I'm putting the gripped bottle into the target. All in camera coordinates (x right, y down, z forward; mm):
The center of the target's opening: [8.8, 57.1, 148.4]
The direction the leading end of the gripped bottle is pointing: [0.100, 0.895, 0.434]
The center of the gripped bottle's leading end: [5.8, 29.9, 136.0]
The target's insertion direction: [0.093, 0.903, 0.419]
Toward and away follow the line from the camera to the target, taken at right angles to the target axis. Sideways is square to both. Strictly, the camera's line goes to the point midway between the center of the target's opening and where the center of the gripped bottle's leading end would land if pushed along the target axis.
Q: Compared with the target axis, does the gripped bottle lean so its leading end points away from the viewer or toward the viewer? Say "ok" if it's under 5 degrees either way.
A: ok
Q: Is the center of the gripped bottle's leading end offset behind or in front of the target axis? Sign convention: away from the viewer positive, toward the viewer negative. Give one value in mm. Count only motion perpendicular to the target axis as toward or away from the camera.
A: 0
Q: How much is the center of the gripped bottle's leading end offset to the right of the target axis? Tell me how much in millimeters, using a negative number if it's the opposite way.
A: 0
